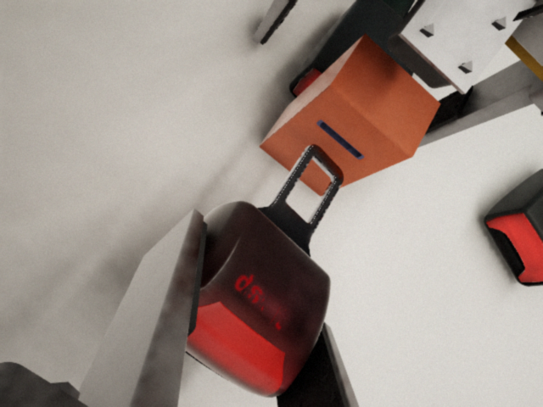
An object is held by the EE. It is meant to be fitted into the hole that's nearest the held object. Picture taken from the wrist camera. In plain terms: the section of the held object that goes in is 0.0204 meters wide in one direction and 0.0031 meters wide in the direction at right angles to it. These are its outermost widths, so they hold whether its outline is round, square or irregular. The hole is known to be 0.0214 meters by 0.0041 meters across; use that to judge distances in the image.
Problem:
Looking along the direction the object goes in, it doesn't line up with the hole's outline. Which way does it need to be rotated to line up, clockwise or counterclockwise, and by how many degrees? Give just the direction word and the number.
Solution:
counterclockwise 9
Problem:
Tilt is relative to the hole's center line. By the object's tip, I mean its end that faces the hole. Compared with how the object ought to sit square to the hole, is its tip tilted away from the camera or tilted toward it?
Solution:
Away from the camera
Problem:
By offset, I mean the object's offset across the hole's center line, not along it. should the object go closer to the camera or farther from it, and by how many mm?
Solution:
farther from the camera, 3.8 mm
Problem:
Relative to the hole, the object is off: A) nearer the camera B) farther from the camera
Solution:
A
